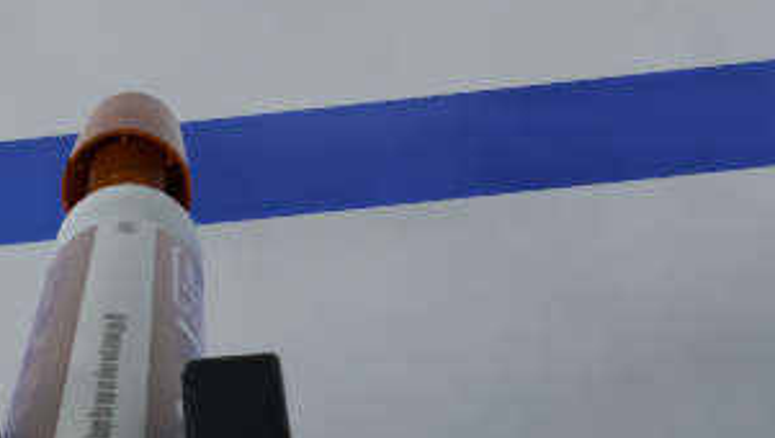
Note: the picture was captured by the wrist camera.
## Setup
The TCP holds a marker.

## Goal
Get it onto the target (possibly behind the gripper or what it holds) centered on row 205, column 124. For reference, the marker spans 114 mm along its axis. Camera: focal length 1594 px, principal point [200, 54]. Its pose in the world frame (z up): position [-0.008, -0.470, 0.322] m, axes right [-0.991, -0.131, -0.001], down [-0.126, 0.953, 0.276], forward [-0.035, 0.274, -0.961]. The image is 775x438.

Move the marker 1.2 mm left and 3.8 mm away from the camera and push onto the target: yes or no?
No. Swing the marker's tail end 8° away from the camera, pivoting on its leading end. Then make that move, and guide it straight on.

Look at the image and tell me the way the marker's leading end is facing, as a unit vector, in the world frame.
[0.00, 0.14, -0.99]

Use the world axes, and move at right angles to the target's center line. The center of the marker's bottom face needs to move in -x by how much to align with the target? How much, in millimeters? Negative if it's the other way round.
-1.2

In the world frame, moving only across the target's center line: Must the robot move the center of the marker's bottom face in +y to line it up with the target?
Yes

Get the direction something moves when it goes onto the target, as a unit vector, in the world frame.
[0.00, 0.00, -1.00]
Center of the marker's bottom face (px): [128, 255]
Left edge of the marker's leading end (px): [55, 246]
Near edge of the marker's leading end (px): [137, 183]
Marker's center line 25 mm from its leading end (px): [121, 318]
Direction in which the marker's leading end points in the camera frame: [-0.02, -0.14, 0.99]
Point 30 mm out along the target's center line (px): [112, 299]
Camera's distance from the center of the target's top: 21.7 cm
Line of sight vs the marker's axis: 15°
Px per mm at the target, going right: 7.4
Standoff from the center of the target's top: 25.2 mm
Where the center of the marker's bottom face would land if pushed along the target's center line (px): [136, 180]
